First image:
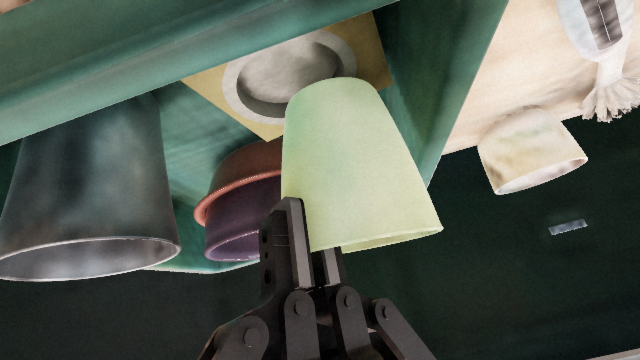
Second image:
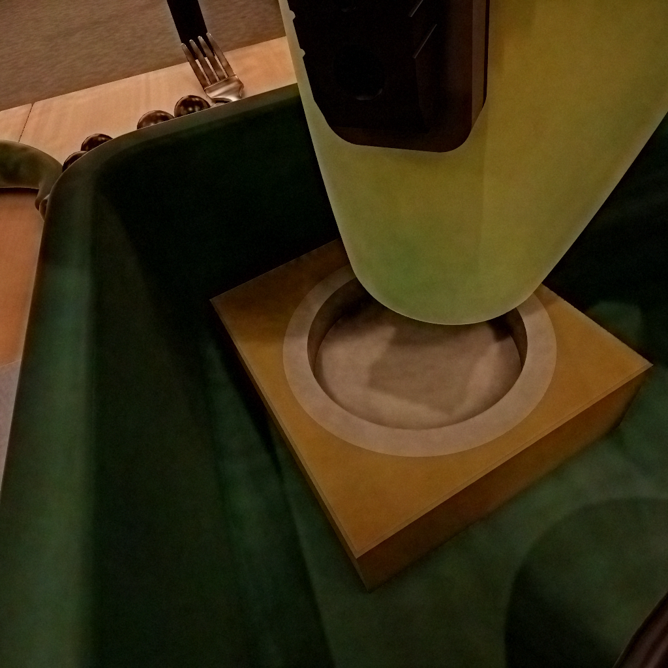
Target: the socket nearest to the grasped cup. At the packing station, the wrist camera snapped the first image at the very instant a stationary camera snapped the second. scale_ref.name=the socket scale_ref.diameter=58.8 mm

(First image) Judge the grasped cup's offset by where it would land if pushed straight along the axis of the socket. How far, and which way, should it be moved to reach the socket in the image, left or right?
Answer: 17.9 mm left
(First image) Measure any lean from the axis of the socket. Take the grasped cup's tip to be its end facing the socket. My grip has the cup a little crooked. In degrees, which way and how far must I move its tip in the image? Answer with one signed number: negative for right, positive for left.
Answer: 4°
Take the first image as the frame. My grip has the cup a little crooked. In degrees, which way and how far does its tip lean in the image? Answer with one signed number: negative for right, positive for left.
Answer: -4°
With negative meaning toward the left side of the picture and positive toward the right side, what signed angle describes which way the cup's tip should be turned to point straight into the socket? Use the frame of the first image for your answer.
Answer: -4°
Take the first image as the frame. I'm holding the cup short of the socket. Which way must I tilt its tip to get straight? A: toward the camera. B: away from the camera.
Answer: B
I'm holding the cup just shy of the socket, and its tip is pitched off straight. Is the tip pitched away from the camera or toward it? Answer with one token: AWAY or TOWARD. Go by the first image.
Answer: TOWARD
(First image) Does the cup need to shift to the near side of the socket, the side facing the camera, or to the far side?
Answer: near
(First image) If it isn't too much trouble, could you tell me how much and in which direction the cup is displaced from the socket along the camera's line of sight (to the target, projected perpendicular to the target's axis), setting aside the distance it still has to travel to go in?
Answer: 16.4 mm away from the camera
